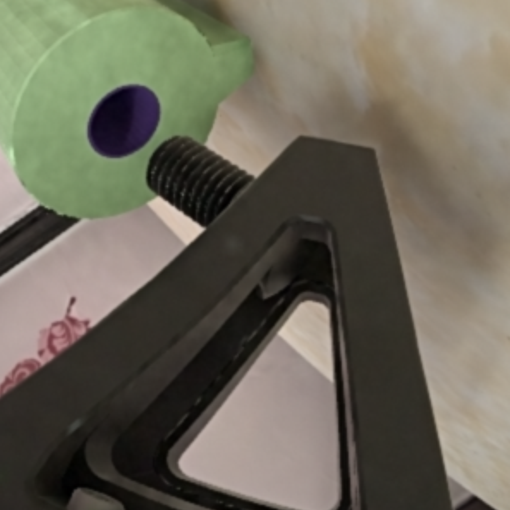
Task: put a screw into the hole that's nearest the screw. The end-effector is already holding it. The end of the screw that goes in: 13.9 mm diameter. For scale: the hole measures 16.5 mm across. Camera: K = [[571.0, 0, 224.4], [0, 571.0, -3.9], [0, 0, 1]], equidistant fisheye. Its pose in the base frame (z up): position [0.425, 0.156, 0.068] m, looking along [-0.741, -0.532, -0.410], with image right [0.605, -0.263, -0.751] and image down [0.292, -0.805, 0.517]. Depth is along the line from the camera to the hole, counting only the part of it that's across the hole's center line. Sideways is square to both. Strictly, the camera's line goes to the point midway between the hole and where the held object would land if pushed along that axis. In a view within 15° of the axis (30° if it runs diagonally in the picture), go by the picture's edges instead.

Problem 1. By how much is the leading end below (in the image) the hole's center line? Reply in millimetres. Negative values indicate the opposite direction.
0.1

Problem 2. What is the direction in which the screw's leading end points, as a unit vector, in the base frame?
[-0.97, 0.16, 0.17]

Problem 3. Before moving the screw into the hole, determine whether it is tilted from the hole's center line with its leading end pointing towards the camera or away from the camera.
Towards

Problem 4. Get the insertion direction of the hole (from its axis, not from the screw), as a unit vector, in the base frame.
[-1.00, 0.00, 0.00]

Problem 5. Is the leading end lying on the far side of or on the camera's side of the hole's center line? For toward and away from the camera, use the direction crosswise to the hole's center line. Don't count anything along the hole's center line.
Far side

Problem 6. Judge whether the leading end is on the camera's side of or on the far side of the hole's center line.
Far side
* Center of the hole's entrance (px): (125, 122)
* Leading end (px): (165, 161)
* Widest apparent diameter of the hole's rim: 75 px
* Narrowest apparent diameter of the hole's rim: 57 px
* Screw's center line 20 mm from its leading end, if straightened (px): (224, 215)
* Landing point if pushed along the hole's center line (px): (136, 134)
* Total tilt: 13°
